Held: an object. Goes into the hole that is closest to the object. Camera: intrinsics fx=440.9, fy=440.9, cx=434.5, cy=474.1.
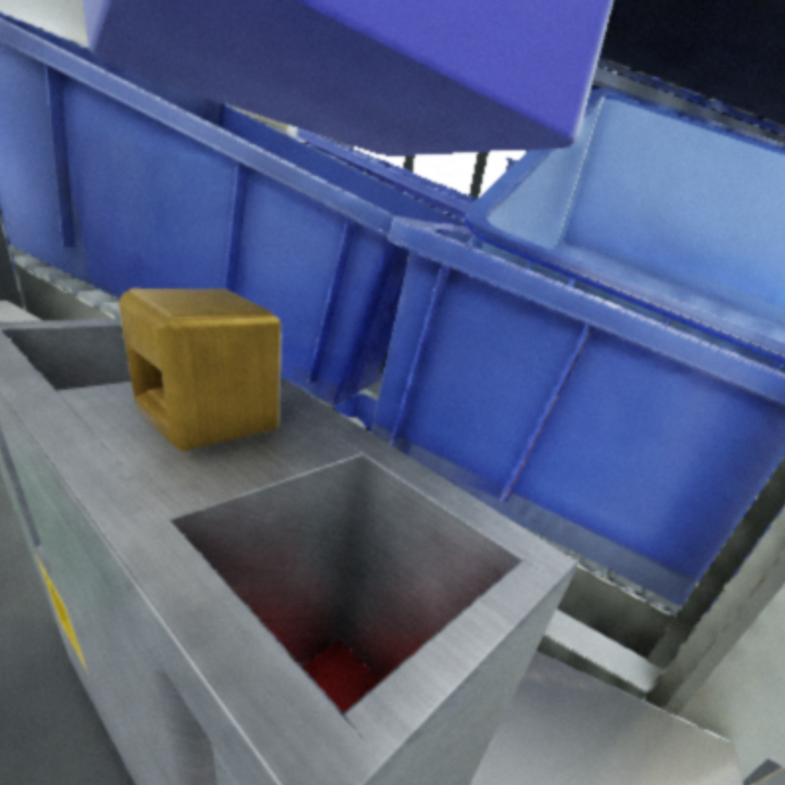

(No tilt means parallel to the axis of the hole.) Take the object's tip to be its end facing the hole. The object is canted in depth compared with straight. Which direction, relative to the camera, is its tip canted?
Toward the camera
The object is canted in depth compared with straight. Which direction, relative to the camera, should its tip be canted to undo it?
Away from the camera
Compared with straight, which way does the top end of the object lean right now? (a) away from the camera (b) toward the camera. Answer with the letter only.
a
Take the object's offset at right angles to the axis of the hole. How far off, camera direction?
4.3 mm too far from the camera.
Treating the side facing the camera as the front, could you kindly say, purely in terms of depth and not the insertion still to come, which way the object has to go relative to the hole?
Toward the front
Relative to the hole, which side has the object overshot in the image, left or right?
Left
